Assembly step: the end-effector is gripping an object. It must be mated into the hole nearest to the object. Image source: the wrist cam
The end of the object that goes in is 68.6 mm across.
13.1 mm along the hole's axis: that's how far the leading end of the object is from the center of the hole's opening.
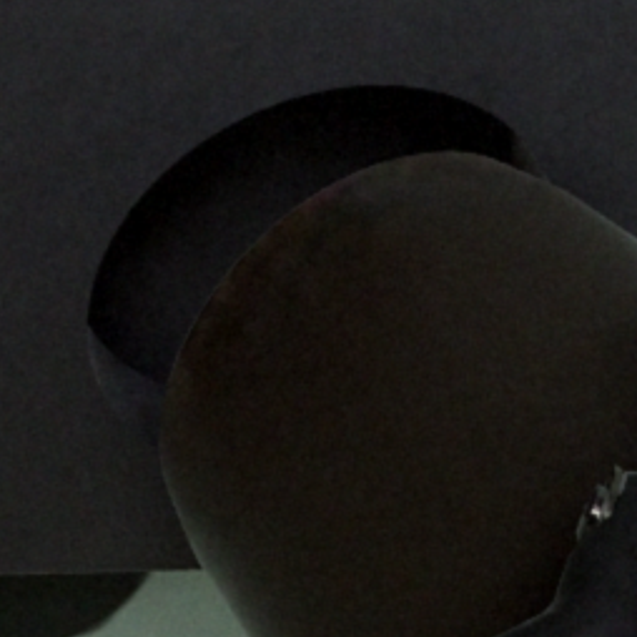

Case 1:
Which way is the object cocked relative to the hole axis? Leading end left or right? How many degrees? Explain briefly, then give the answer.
Leading end at (366, 350)
30 mm back along its center line: (500, 483)
If it were straight, that would be at (442, 505)
The difference has a component of 62.3 px right
At about 8.17 px/mm, that's 62.3 / 8.17 = 7.6 mm
Its rear end leans asin(7.6 / 30) = 15° that way, so its leading end points left
Final answer: Left, 15°

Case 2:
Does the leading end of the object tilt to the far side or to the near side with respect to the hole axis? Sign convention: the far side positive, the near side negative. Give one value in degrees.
-5

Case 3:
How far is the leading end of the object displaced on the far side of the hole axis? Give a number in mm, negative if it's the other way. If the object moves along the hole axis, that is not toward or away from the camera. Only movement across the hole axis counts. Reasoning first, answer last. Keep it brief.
Leading end at (366, 350), hole at (336, 294)
Gap along the axis ≈ 13.1 mm
Pushed straight in, it lands at (338, 292)
Its miss has a component of 1.7 px to the near side
Scale that way ≈ 5.13 px/mm
Offset = 1.7 / 5.13 = 0.3 mm
Final answer: -0.3
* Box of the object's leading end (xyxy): [155, 147, 545, 536]
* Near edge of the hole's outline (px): (249, 115)
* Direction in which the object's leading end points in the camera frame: [-0.63, -0.47, 0.62]
